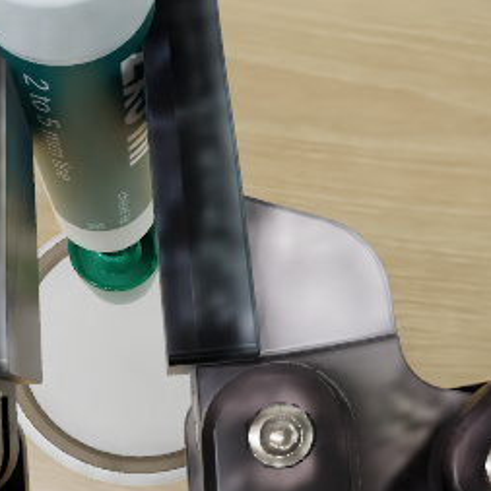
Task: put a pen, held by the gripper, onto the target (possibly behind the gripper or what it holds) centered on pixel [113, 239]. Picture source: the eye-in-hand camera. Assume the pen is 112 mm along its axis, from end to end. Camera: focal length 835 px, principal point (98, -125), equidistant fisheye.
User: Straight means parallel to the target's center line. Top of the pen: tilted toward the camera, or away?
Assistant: Toward
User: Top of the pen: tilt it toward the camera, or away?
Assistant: Away
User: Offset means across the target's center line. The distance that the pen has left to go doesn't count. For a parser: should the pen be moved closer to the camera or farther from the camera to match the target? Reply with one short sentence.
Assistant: It should be moved closer to the camera.
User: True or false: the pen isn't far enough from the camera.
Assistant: False
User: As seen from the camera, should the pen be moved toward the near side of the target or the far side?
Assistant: near
